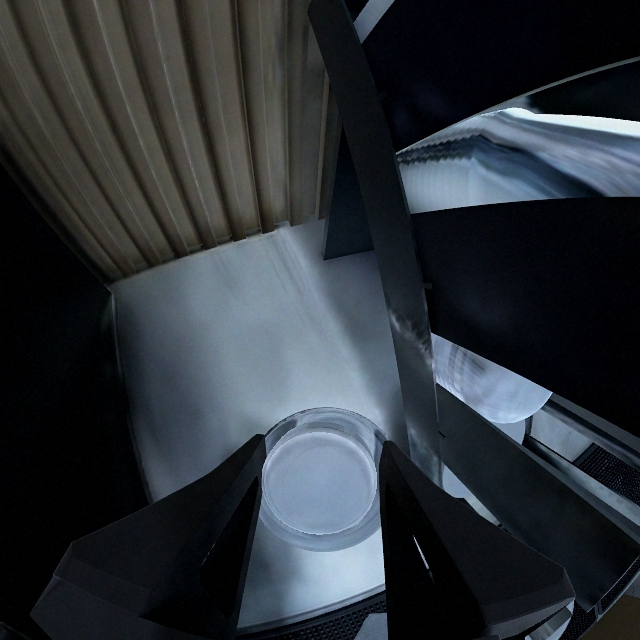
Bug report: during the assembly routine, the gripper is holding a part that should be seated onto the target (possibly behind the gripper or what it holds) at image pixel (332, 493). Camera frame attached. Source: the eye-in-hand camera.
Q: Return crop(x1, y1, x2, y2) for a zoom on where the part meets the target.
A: crop(200, 350, 390, 540)
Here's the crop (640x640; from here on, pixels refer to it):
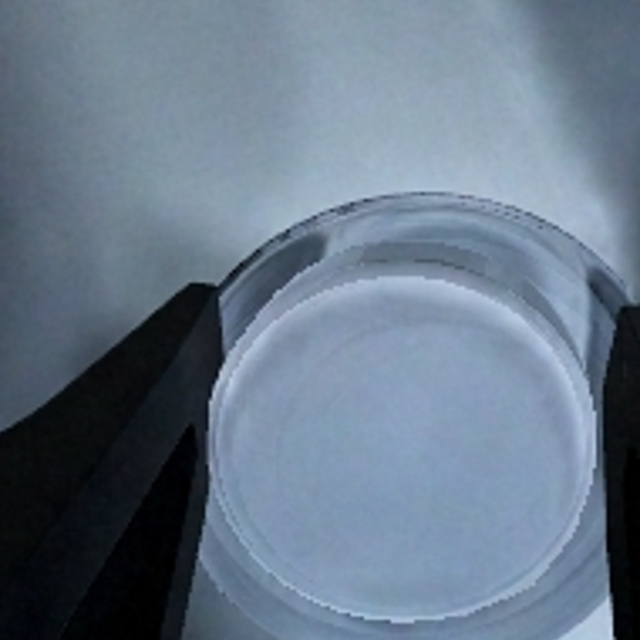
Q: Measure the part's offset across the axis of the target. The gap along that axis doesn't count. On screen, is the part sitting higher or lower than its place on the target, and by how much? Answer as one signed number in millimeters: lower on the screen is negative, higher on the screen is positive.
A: +10.2 mm
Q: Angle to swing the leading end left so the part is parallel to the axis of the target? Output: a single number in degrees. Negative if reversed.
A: 3
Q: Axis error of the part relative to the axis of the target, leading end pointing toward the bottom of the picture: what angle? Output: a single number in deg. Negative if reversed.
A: -7
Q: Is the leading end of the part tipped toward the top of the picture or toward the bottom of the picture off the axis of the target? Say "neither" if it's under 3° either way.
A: Up
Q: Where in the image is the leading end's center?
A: [409, 412]
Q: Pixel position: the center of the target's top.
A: [445, 483]
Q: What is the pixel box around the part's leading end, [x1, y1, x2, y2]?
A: [227, 238, 590, 577]
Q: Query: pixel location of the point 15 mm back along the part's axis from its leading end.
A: [410, 441]
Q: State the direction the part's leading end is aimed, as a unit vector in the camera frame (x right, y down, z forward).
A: [0.00, 0.27, 0.96]
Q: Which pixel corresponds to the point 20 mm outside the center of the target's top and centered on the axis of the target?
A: [463, 508]
